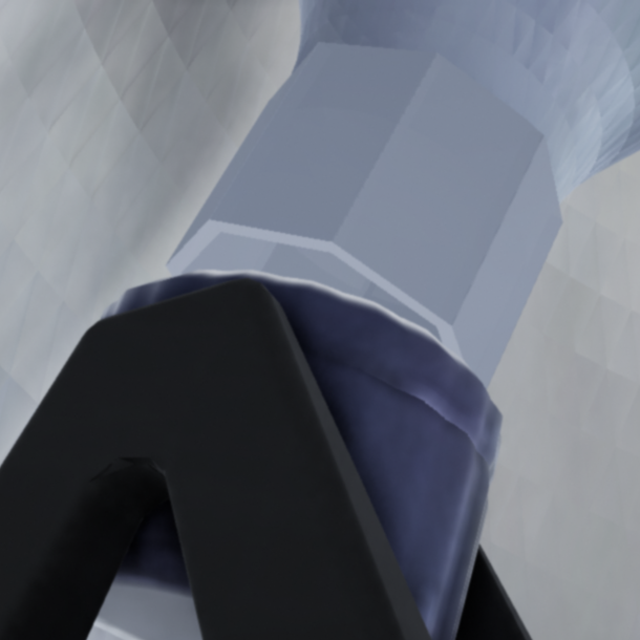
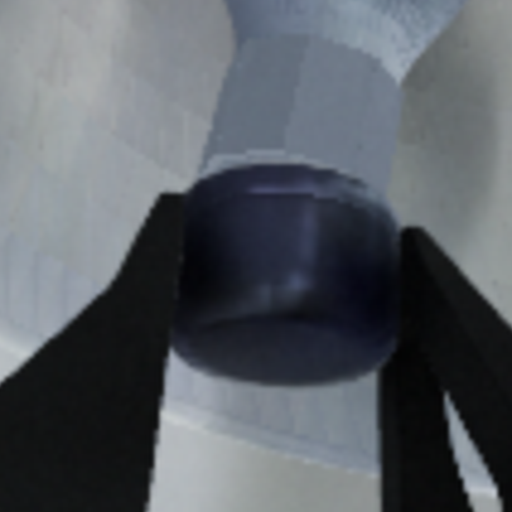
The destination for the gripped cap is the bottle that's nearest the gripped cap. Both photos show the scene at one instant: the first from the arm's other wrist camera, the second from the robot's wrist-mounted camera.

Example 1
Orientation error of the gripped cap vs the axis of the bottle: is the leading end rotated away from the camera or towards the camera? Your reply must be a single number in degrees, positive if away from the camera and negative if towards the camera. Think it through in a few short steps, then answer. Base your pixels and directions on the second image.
If it were straight, the gripped cap would be seen about 67° from end-on
It's seen about 60° from end-on
Its back end leans 67 - 60 = 7° towards the camera, so its leading end points away from the camera
So: 7
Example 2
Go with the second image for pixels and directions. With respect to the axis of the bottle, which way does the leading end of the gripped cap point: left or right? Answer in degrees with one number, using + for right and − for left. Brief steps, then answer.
Leading end at (286,212)
20 mm back along its center line: (279,329)
If it were straight, that would be at (259,332)
The difference has a component of 18.9 px right
At about 6.94 px/mm, that's 18.9 / 6.94 = 2.7 mm
Its back end leans asin(2.7 / 20) = 8° that way, so its leading end points left
So: -8
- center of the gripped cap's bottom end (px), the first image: (304,365)
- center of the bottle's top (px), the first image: (319,335)
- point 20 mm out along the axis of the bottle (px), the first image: (211,535)
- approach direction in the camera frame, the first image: [0.44, -0.79, 0.43]
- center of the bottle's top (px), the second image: (289,194)
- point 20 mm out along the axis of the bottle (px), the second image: (262,312)
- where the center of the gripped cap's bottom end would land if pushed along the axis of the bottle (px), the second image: (290,194)
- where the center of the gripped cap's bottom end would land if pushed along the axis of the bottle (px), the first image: (320,336)
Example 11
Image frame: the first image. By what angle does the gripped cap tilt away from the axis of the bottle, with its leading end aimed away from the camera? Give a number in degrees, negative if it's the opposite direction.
-1
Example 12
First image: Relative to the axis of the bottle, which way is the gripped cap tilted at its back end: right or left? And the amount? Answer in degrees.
right, 10°
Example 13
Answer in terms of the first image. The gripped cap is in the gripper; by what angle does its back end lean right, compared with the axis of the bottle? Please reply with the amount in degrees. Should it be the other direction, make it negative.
10
